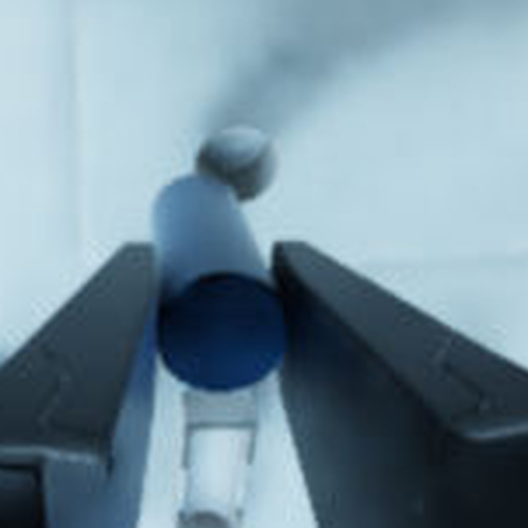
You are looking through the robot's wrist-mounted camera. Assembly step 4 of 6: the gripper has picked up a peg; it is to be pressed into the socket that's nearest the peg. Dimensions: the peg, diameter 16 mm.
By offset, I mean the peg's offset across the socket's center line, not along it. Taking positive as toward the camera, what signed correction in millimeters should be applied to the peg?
-2.9 mm

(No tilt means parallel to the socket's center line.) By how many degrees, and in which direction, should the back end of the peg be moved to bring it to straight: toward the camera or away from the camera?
15°, away from the camera

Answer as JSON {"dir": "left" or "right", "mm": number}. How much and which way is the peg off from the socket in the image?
{"dir": "left", "mm": 9.7}

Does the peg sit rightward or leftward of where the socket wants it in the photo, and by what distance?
Leftward, 9.7 mm
